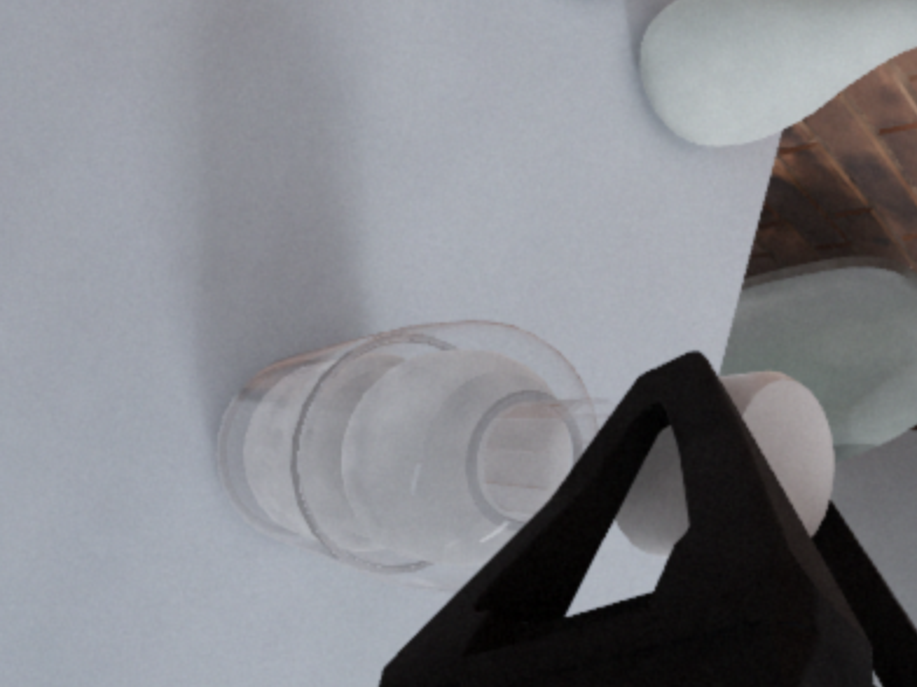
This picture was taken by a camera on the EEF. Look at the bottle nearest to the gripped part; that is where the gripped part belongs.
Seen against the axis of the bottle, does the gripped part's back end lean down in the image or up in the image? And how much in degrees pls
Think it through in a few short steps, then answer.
Leading end at (672, 470)
20 mm back along its center line: (748, 468)
If it were straight, that would be at (749, 475)
The difference has a component of 6.3 px up in the image
At about 5.2 px/mm, that's 6.3 / 5.2 = 1.2 mm
Its back end leans asin(1.2 / 20) = 3° that way, so its leading end points down in the image
Final answer: 3° up
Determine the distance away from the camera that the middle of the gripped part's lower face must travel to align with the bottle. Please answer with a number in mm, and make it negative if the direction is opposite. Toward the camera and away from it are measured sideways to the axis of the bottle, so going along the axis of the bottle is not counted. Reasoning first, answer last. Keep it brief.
Leading end at (672, 470), bottle at (597, 465)
Gap along the axis ≈ 27.4 mm
Pushed straight on, it lands at (585, 464)
Its miss has a component of 11.7 px toward the camera
Scale that way ≈ 3.14 px/mm
Offset = 11.7 / 3.14 = 3.7 mm
Final answer: 3.7
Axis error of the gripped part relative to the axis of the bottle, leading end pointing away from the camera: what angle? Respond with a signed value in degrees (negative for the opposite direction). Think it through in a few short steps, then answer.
If it were straight, the gripped part would be seen about 48° from end-on
It's seen about 47° from end-on
Its back end leans 48 - 47 = 1° toward the camera, so its leading end points away from the camera
Final answer: 1
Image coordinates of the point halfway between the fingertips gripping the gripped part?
(730, 428)
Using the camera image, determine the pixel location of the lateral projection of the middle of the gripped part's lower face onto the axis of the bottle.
(683, 471)
